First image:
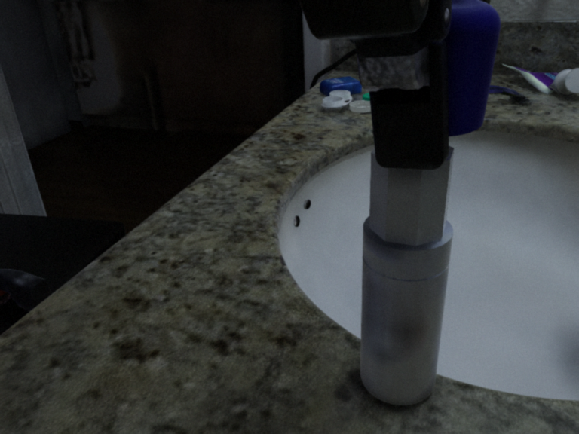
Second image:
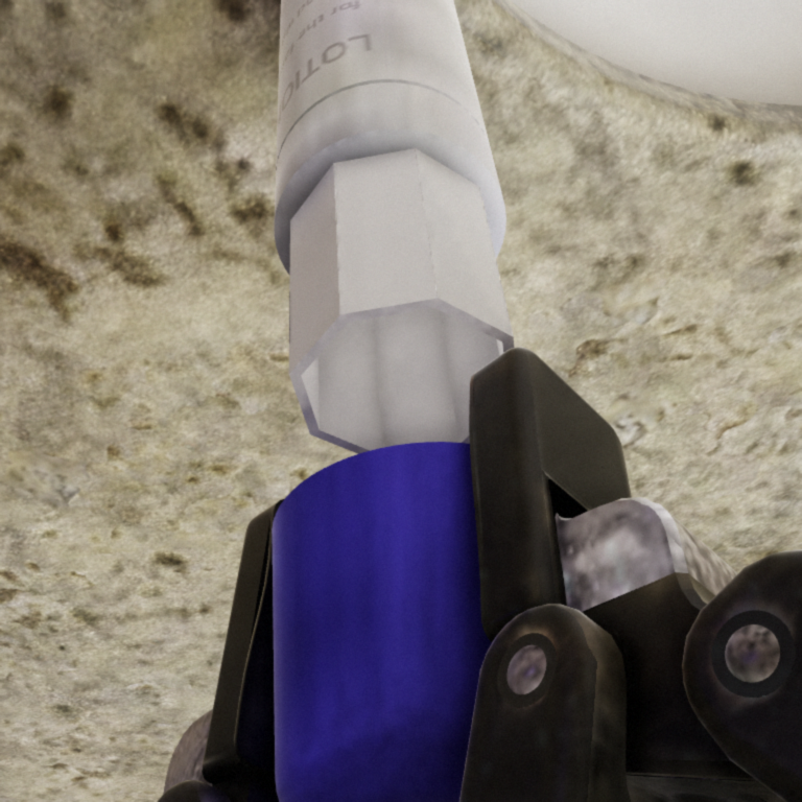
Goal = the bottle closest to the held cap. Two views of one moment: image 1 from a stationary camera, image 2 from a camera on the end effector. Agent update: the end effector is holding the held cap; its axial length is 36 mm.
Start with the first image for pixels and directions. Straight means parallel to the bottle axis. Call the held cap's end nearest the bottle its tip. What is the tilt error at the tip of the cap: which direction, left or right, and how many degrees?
Left, 3°
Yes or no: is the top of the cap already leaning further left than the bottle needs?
no
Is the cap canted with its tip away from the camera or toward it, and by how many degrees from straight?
Tip away from the camera, 4°
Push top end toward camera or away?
away
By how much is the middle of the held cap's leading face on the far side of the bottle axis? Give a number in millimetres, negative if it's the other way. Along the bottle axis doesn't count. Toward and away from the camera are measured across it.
-8
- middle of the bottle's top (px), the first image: (412, 150)
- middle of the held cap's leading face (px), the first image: (427, 115)
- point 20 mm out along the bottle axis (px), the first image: (416, 96)
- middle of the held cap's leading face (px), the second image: (418, 528)
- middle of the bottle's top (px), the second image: (408, 388)
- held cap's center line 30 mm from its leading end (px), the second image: (445, 774)
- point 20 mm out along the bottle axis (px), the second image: (422, 513)
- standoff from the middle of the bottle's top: 16 mm
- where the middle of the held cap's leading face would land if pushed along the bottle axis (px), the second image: (408, 435)
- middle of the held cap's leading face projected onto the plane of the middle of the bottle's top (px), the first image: (424, 158)
